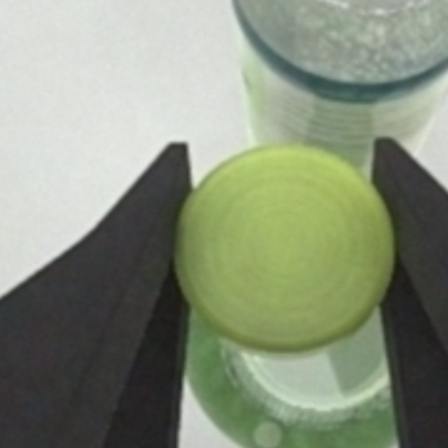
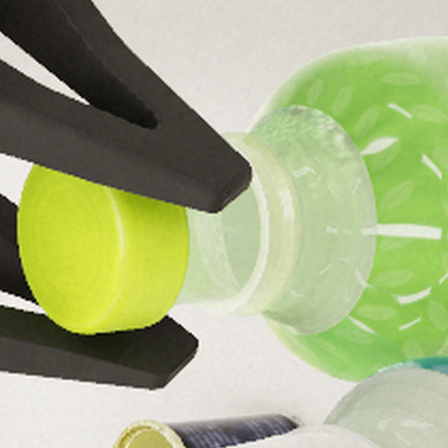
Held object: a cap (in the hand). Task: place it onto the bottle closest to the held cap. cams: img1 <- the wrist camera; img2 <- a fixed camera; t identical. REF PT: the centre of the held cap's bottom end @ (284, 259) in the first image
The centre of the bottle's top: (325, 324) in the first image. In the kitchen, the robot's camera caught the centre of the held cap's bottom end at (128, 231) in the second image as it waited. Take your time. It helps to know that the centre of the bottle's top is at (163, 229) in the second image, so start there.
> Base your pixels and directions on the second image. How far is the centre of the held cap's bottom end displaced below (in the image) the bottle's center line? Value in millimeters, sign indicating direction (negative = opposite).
-0.1
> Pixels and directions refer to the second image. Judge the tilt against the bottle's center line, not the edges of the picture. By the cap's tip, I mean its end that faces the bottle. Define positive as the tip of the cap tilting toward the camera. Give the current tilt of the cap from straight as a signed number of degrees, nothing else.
-2
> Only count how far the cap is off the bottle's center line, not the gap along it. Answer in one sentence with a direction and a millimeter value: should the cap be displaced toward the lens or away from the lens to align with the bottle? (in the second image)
It should be displaced 11.1 mm away from the lens.
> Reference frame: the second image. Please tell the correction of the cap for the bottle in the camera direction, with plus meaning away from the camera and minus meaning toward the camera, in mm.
+11.1 mm
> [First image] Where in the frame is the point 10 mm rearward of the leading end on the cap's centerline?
(284, 246)
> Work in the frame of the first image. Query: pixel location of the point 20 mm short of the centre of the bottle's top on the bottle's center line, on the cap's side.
(332, 316)
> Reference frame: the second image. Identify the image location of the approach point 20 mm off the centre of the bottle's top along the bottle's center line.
(62, 237)
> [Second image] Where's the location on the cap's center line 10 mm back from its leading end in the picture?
(76, 237)
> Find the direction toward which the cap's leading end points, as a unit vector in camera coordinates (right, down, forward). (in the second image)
[0.82, -0.09, 0.57]
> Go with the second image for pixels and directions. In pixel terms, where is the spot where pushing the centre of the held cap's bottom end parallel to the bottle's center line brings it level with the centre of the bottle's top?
(203, 225)
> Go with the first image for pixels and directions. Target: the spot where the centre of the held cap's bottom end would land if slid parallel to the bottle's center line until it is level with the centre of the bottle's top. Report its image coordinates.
(285, 272)
